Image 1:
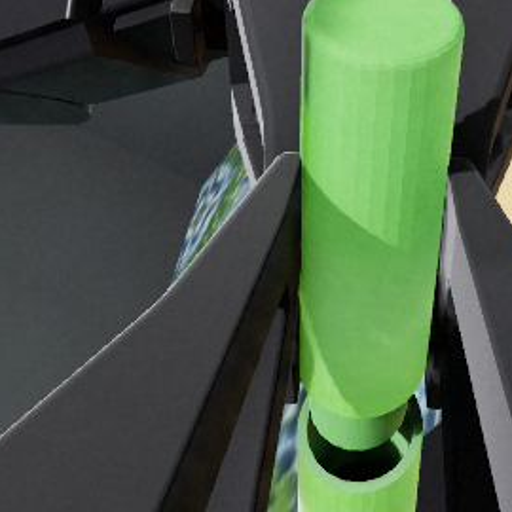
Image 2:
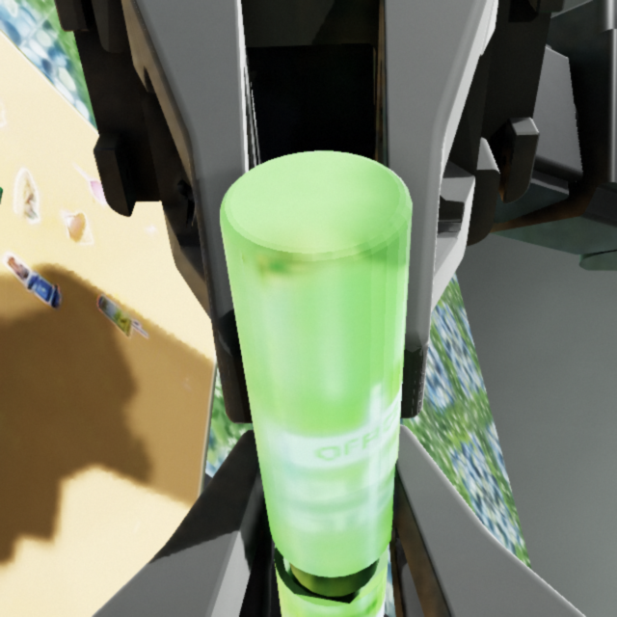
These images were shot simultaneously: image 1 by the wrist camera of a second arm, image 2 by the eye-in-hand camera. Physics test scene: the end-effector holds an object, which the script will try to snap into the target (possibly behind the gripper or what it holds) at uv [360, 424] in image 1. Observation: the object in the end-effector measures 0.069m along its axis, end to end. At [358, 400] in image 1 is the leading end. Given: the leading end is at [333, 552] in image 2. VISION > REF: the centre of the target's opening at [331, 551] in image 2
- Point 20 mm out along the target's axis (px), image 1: [364, 334]
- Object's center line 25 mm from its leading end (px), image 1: [366, 281]
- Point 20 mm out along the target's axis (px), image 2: [329, 480]
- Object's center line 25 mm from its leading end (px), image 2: [328, 460]
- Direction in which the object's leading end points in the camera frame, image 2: [0.05, 0.73, 0.68]
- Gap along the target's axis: 2.8 mm
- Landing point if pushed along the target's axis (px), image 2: [333, 561]
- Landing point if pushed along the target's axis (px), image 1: [358, 412]

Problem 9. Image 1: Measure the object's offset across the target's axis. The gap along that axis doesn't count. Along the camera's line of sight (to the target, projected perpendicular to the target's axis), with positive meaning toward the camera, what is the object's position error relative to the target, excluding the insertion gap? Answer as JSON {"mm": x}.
{"mm": -1.8}

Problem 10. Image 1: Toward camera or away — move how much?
1.8 mm toward the camera.

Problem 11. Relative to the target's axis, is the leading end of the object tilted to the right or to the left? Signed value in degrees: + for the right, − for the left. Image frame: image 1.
-1

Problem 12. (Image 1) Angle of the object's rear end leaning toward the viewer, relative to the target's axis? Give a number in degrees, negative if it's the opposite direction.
-1

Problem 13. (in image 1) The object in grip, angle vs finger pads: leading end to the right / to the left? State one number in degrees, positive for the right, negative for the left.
0
